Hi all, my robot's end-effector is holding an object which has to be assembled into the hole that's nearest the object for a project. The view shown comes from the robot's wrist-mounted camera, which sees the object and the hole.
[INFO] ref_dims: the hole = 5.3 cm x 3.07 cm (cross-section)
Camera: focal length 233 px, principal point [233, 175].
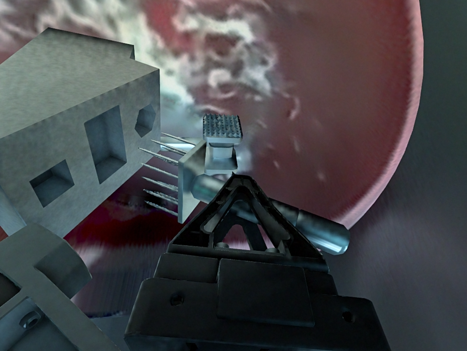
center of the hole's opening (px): [109, 146]
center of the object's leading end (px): [152, 167]
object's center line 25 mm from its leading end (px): [183, 179]
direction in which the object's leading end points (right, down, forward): [-0.92, -0.33, 0.21]
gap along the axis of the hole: 35.0 mm
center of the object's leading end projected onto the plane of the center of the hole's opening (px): [111, 150]
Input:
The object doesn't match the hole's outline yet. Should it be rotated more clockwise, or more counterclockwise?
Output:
It should be rotated more counterclockwise.
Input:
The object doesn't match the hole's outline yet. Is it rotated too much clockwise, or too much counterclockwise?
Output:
It's rotated too much clockwise.
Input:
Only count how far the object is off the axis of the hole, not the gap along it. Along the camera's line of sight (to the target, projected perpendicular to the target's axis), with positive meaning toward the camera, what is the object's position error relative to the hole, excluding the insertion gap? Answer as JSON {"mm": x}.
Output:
{"mm": -4.2}
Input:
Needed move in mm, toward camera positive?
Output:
4.2 mm
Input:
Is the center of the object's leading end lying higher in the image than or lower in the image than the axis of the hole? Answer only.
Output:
lower
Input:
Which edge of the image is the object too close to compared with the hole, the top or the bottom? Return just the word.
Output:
bottom
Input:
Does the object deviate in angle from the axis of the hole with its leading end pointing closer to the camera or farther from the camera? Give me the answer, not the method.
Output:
farther
